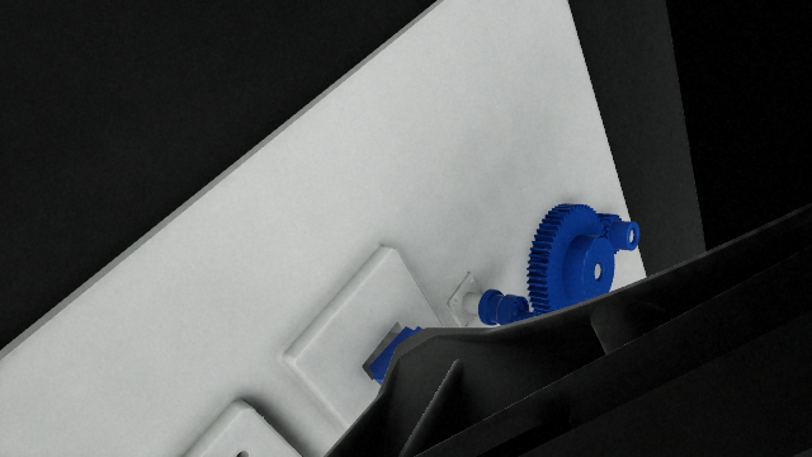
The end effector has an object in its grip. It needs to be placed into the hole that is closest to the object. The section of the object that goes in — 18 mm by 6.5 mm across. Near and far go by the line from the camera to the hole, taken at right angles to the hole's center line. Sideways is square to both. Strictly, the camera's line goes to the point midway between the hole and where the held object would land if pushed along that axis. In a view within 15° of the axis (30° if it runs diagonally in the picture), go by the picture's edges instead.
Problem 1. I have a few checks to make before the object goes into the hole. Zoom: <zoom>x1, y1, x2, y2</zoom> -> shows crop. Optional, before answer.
<zoom>340, 280, 470, 410</zoom>
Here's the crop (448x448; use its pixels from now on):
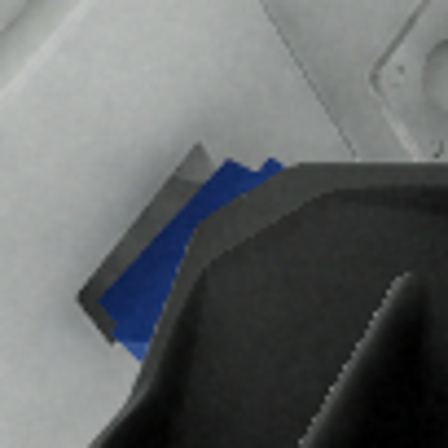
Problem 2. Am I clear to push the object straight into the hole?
Not yet. Swing the object's rear end 6 degrees up in the image and 20 degrees away from the camera, pivoting on its leading end. Twist it 3 degrees clockwise, as seen from its rear end. Then slide it straight in.
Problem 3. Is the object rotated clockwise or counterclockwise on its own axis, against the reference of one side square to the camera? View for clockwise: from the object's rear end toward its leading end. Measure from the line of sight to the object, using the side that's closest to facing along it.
Clockwise
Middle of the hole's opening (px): [157, 242]
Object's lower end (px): [185, 251]
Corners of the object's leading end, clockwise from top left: [228, 157], [270, 203], [141, 347], [96, 302]
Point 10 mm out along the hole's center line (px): [229, 269]
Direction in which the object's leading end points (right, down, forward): [-0.39, -0.03, 0.92]
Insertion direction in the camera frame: [-0.69, -0.08, 0.72]
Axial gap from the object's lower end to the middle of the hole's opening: 0.42 cm
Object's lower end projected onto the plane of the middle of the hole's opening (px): [155, 240]
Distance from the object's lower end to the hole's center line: 0.03 cm
